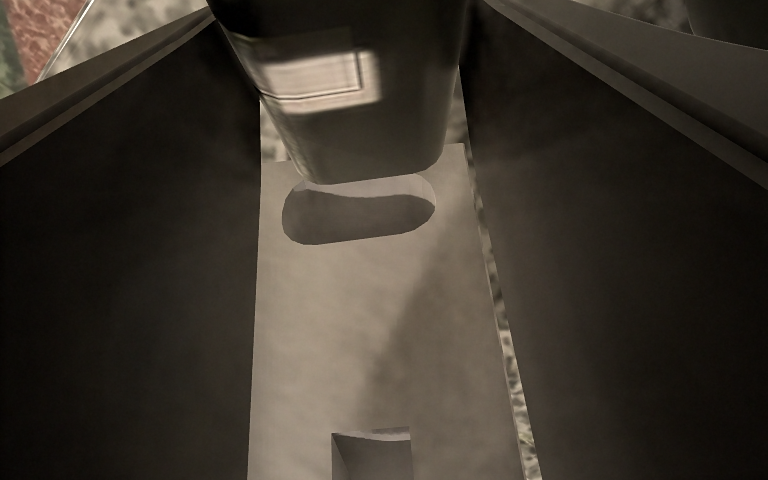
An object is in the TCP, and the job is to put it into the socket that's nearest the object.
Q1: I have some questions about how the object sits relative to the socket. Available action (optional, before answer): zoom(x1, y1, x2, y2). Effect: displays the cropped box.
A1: zoom(160, 0, 590, 430)
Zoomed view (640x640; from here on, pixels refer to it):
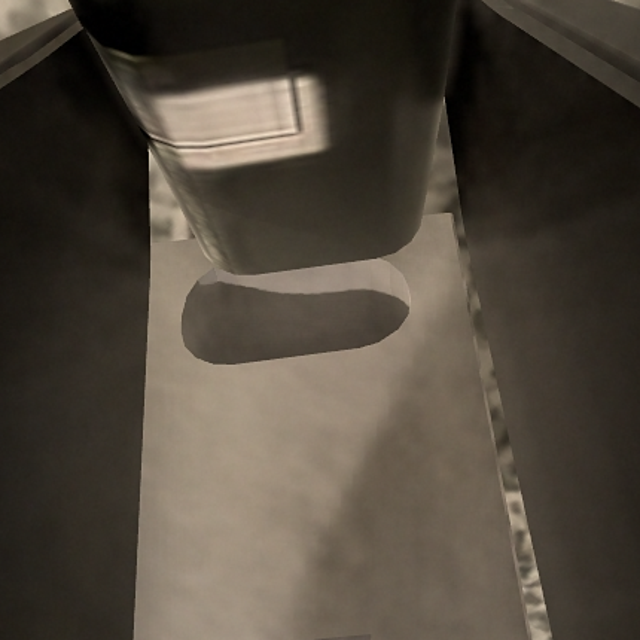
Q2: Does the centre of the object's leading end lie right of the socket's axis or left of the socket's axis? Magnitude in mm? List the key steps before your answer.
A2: Leading end at (310, 217), socket at (295, 304)
Gap along the axis ≈ 14.0 mm
Pushed straight in, it lands at (322, 297)
Its miss has a component of 27.7 px right
Scale that way ≈ 8.34 px/mm
Offset = 27.7 / 8.34 = 3.3 mm
Answer: 3.3 mm right
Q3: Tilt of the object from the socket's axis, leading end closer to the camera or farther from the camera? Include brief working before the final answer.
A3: If it were straight, the object would be seen about 44° from end-on
It's seen about 21° from end-on
Its rear end leans 44 - 21 = 23° closer to the camera, so its leading end points farther from the camera
Answer: Farther
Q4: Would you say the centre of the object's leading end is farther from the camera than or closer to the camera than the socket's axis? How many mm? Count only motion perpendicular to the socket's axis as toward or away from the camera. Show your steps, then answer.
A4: Leading end at (310, 217), socket at (295, 304)
Gap along the axis ≈ 14.0 mm
Pushed straight in, it lands at (322, 297)
Its miss has a component of 2.5 px farther from the camera
Scale that way ≈ 6.49 px/mm
Offset = 2.5 / 6.49 = 0.4 mm
Answer: 0.4 mm farther
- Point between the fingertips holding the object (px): (269, 39)
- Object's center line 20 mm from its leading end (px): (297, 135)
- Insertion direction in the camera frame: [0.08, 0.58, 0.81]
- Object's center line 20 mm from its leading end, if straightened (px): (289, 65)
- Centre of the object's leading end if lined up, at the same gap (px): (280, 224)
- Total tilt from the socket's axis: 23°
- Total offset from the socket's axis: 3.3 mm
